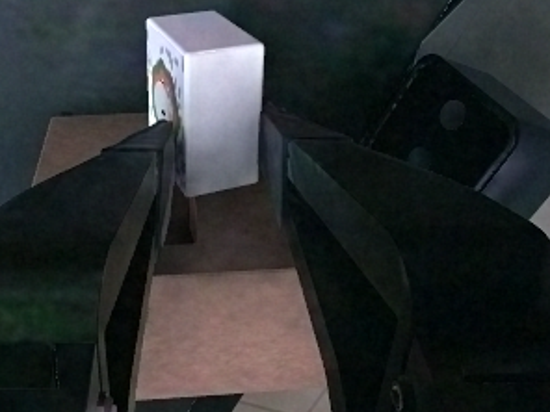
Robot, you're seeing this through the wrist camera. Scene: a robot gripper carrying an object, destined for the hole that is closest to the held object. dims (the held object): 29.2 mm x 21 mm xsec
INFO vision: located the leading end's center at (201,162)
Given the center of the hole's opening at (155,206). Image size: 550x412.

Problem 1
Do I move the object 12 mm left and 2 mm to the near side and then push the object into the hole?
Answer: Not yet. Tilt the object's tail end 3° to the near side, pivoting on its leading end. Twist it 17° clockwise, as seen from its tail end. Then make that move, and guide it straight in.
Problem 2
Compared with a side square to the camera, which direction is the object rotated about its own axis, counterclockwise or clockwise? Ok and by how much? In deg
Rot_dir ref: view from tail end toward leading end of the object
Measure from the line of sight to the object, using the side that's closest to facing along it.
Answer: 22° counterclockwise
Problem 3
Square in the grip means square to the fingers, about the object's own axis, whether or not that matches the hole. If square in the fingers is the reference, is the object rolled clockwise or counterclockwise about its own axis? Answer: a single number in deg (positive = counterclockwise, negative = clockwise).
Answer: +20
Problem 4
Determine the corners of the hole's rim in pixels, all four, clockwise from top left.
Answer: (116,176), (191,172), (200,243), (110,248)
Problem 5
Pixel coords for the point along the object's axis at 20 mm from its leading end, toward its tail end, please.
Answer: (201,92)
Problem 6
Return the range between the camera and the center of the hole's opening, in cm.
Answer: 16.5 cm
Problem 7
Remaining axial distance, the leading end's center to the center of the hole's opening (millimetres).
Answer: 12 mm
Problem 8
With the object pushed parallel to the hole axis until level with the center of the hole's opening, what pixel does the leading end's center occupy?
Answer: (201,200)
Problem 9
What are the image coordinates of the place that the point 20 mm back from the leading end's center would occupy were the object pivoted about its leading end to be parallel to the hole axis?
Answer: (200,94)
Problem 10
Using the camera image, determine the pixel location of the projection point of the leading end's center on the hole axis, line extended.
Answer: (153,168)
